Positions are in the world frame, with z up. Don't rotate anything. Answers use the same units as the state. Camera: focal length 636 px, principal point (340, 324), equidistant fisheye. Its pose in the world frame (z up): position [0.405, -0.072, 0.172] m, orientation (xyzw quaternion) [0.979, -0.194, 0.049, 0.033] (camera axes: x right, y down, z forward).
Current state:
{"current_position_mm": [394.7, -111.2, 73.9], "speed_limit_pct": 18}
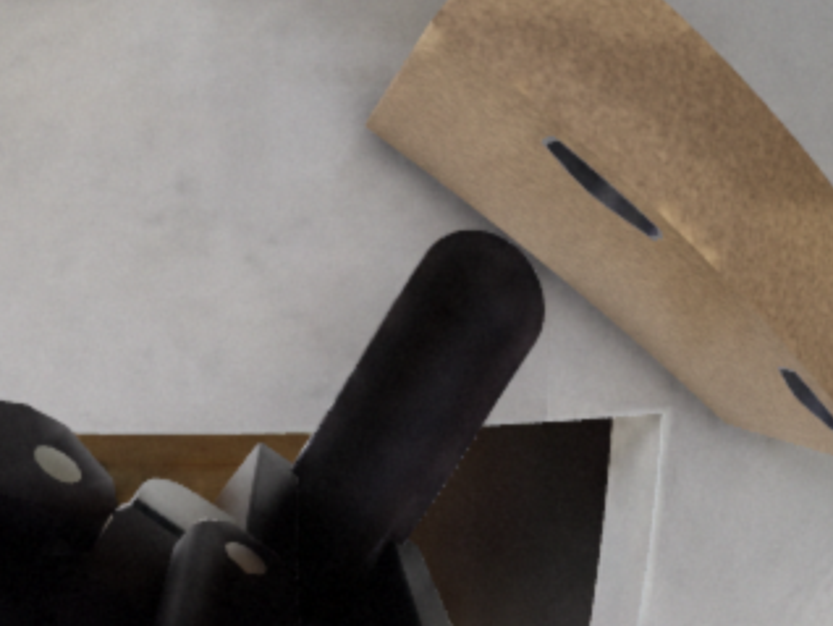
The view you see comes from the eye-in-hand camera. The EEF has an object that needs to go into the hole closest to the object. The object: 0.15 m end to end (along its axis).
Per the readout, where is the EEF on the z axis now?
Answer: 73.9
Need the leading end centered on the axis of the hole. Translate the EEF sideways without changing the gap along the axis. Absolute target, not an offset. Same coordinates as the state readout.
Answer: [399.9, -119.4, 71.8]
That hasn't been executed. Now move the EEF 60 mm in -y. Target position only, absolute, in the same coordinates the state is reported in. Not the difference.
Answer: [394.7, -171.2, 73.9]
